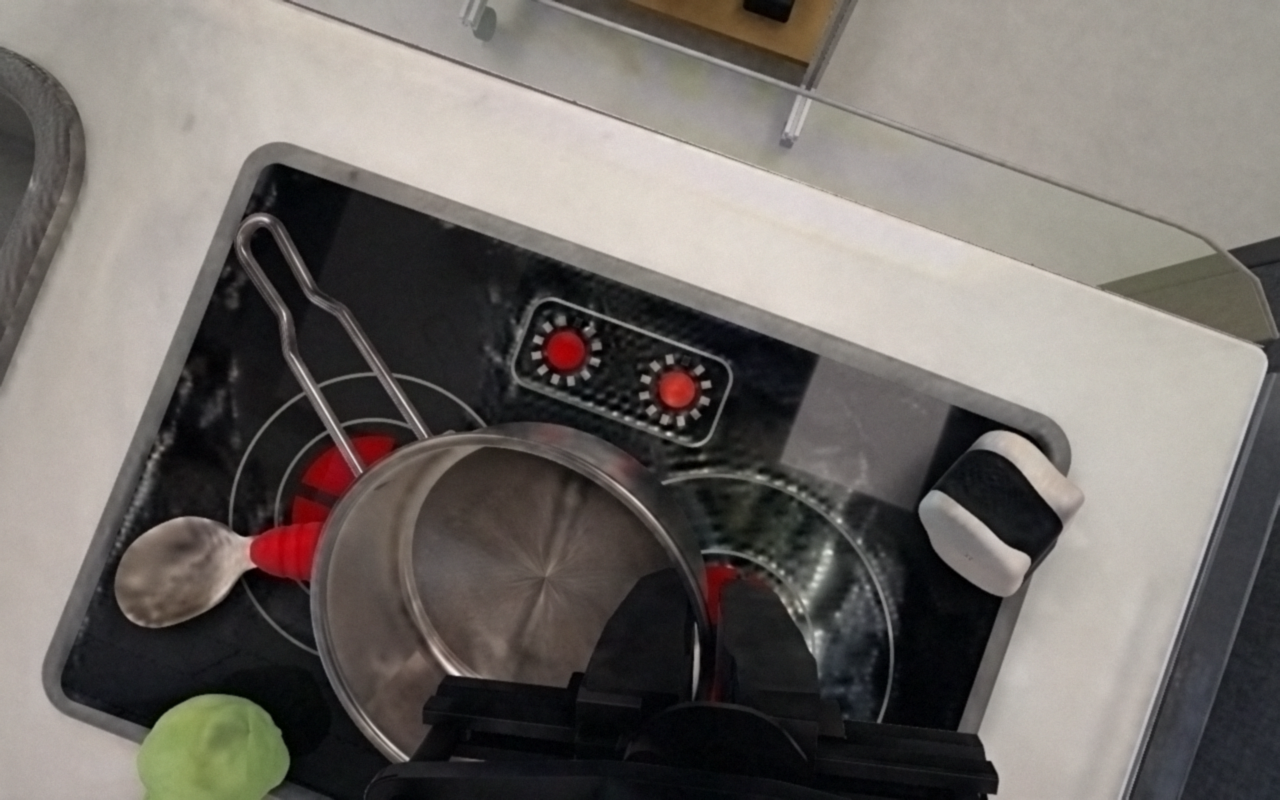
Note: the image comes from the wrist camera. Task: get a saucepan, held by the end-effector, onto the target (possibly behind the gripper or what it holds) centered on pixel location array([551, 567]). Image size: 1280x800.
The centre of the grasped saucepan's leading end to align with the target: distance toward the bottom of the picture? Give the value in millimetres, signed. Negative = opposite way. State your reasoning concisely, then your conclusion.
Leading end at (546, 576), target at (551, 567)
Gap along the axis ≈ 24.9 mm
Pushed straight on, it lands at (559, 558)
Its miss has a component of 8.2 px toward the top of the picture
Scale that way ≈ 3.25 px/mm
Offset = 8.2 / 3.25 = 2.5 mm
So: 2.5

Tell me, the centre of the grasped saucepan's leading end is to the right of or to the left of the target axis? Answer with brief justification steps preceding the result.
Leading end at (546, 576), target at (551, 567)
Gap along the axis ≈ 24.9 mm
Pushed straight on, it lands at (559, 558)
Its miss has a component of 7.3 px to the right
Scale that way ≈ 3.2 px/mm
Offset = 7.3 / 3.2 = 2.3 mm
So: right

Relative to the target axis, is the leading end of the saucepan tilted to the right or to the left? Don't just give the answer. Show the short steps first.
Leading end at (546, 576)
30 mm back along its center line: (503, 638)
If it were straight, that would be at (524, 604)
The difference has a component of 22.5 px to the left
At about 4.33 px/mm, that's 22.5 / 4.33 = 5.2 mm
Its back end leans asin(5.2 / 30) = 10° that way, so its leading end points to the right
So: right

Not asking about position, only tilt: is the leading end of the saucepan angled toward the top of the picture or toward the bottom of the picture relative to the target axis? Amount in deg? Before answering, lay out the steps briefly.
Leading end at (546, 576)
30 mm back along its center line: (503, 638)
If it were straight, that would be at (524, 604)
The difference has a component of 36.0 px toward the bottom of the picture
At about 4.41 px/mm, that's 36.0 / 4.41 = 8.2 mm
Its back end leans asin(8.2 / 30) = 16° that way, so its leading end points toward the top of the picture
So: 16 degrees up

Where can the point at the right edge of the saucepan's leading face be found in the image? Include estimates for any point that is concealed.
(703, 590)

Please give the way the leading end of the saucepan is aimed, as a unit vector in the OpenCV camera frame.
[0.19, -0.22, 0.96]
